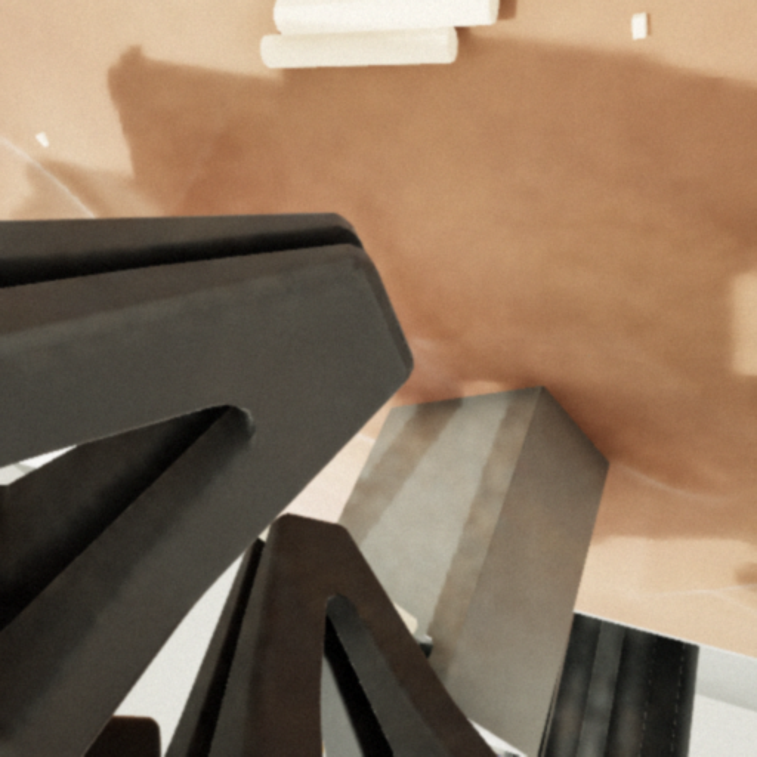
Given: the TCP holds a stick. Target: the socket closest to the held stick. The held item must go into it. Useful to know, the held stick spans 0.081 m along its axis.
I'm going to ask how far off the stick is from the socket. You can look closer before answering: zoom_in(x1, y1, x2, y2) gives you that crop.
zoom_in(350, 590, 500, 740)
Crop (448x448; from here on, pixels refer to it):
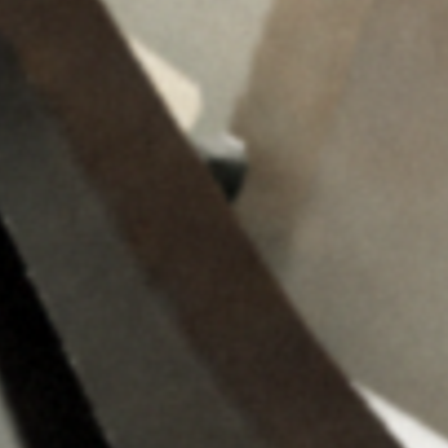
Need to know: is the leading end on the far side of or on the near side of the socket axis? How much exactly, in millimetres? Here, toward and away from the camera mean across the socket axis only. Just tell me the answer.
0 mm
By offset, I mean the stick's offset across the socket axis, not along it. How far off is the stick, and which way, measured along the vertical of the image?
2 mm toward the top
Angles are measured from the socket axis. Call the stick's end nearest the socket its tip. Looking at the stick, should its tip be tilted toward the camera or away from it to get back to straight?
away
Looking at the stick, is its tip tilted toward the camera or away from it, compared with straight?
toward
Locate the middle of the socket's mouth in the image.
(203, 180)
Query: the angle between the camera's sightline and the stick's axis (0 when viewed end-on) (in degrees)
58
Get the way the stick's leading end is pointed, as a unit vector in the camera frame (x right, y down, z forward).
[0.72, 0.63, 0.29]
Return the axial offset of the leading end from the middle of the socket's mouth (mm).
5
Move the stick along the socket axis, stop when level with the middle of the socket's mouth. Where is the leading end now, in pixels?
(224, 152)
